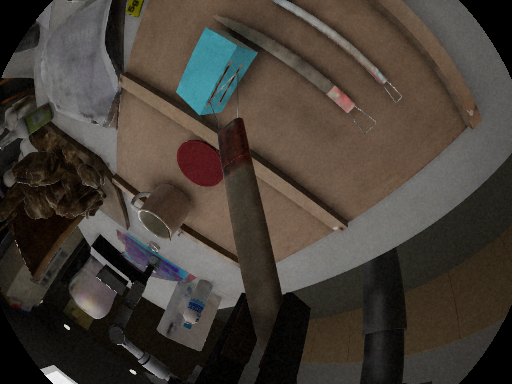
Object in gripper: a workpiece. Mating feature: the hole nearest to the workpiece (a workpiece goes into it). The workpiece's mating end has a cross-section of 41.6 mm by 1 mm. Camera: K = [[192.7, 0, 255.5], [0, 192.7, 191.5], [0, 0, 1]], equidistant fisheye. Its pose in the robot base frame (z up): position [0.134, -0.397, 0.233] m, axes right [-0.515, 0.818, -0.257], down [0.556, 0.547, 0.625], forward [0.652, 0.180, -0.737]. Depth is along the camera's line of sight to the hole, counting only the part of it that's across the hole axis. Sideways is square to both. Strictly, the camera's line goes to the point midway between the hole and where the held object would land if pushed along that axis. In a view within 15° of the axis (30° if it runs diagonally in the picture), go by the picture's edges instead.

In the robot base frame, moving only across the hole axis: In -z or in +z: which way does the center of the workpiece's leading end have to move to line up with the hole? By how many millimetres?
-z, 2 mm
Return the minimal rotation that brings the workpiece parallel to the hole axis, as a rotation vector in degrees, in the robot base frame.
[-29, -5, 14]
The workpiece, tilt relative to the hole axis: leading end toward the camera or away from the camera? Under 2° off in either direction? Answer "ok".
Away
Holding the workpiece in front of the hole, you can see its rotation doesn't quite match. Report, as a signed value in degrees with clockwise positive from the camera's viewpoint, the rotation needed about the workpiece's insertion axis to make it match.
-5 degrees
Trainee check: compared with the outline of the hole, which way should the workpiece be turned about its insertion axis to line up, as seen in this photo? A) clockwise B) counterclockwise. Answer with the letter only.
B
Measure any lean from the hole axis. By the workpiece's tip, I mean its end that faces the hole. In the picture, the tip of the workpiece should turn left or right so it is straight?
left
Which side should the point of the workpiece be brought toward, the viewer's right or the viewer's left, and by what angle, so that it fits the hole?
The viewer's left, 25°
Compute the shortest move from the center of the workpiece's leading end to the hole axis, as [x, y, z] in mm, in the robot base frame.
[2.6, 0.7, -1.9]
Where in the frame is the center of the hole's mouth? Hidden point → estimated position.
(218, 84)
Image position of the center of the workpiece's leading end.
(222, 86)
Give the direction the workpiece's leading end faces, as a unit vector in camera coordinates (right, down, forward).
[-0.21, -0.94, 0.27]
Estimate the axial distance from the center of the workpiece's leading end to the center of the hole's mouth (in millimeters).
7 mm
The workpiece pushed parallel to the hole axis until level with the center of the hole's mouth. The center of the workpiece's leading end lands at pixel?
(217, 82)
